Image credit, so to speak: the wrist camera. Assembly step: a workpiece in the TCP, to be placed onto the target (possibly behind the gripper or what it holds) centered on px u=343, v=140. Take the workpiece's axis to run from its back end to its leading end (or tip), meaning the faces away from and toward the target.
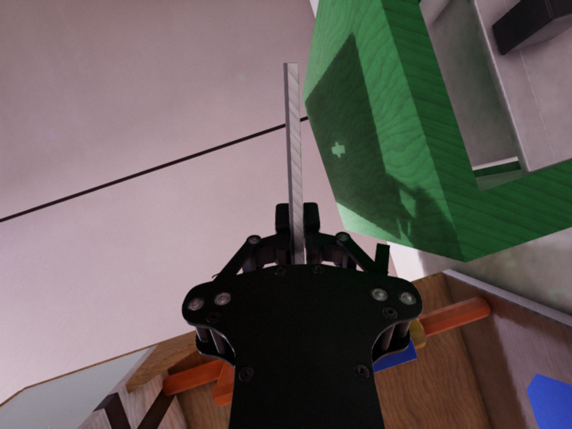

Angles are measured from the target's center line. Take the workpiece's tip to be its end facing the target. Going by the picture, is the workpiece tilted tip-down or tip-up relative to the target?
tip-down
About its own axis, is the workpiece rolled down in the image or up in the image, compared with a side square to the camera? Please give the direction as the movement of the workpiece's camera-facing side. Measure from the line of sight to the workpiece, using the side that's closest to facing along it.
Down
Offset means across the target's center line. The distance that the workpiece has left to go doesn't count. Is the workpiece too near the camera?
No
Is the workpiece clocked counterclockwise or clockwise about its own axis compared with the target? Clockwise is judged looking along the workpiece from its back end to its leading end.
Clockwise
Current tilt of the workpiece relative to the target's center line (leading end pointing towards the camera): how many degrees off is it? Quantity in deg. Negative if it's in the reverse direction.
+5
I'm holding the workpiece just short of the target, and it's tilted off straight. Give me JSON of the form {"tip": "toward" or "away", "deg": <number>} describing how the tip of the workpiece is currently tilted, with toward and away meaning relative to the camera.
{"tip": "toward", "deg": 5}
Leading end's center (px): (298, 169)
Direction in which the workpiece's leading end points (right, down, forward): [1.00, -0.04, -0.03]
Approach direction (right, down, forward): [0.95, -0.31, 0.01]
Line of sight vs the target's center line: 75°
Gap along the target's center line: 34.8 mm
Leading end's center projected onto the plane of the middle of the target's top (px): (341, 155)
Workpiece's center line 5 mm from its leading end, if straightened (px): (292, 171)
